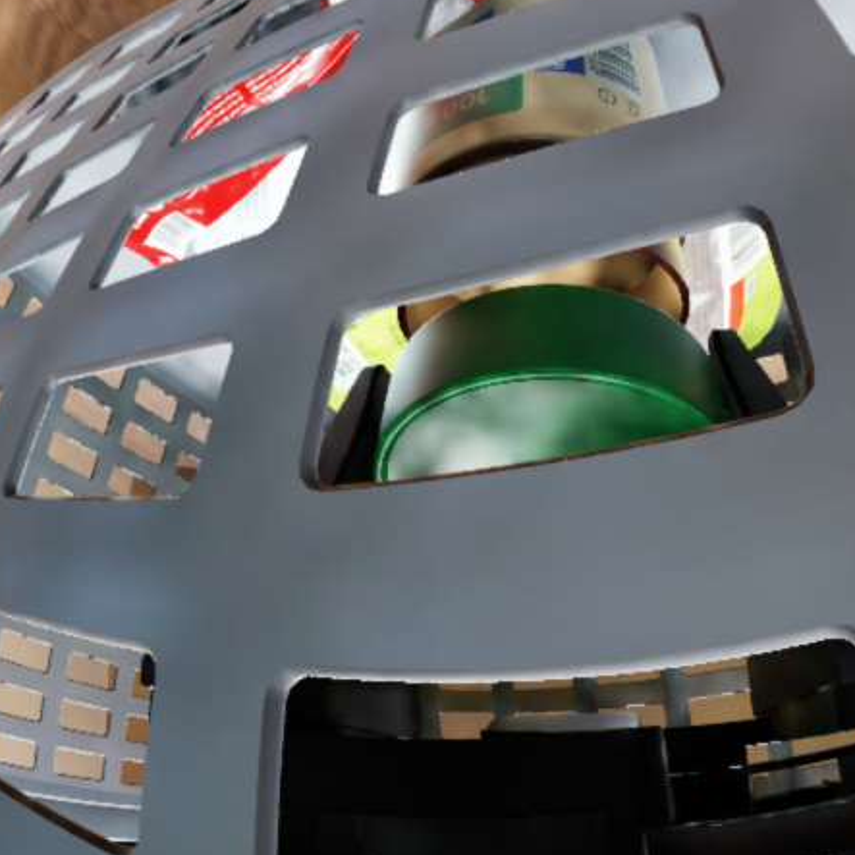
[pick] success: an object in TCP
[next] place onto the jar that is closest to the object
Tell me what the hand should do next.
Swing the object's rear end 2° right and 18° away from the camera, pivoting on its leading end. Move the object 1.2 mm left and 8.9 mm towards the camera. Then slide it straight on.
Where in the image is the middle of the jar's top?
x=544, y=323
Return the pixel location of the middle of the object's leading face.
x=554, y=414
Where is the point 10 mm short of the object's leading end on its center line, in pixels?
x=554, y=453
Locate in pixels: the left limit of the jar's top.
x=398, y=327
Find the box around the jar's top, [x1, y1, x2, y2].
[398, 229, 691, 390]
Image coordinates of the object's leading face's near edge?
x=551, y=282
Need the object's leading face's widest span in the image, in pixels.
329
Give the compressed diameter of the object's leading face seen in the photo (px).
225
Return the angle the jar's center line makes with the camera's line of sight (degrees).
58
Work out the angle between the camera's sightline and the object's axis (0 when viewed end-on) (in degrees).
47
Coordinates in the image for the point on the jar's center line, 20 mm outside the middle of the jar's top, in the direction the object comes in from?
x=548, y=413
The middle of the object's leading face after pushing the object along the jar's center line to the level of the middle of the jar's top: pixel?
x=551, y=346
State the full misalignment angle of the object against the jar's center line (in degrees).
18
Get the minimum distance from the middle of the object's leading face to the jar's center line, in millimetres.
9.0
